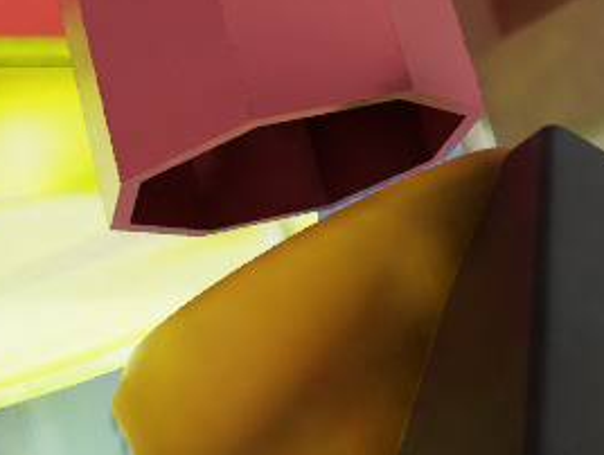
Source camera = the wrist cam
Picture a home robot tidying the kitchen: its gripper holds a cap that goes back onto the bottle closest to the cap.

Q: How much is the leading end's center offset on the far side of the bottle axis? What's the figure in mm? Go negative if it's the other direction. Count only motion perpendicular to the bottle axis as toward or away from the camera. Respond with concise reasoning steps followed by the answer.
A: Leading end at (326, 260), bottle at (297, 170)
Gap along the axis ≈ 7.7 mm
Pushed straight on, it lands at (297, 155)
Its miss has a component of 13.7 px to the near side
Scale that way ≈ 3.77 px/mm
Offset = 13.7 / 3.77 = 3.6 mm
=> -3.6

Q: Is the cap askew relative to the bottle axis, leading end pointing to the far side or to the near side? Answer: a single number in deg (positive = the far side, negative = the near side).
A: -3

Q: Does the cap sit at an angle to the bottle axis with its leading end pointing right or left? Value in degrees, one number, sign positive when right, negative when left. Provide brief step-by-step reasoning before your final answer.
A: Leading end at (326, 260)
10 mm back along its center line: (397, 392)
If it were straight, that would be at (366, 405)
The difference has a component of 33.8 px right
At about 15.1 px/mm, that's 33.8 / 15.1 = 2.2 mm
Its tail end leans asin(2.2 / 10) = 13° that way, so its leading end points left
=> -13

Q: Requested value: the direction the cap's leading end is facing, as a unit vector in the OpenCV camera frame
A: [-0.48, -0.83, 0.28]

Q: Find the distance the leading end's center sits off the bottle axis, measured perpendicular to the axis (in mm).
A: 3.7
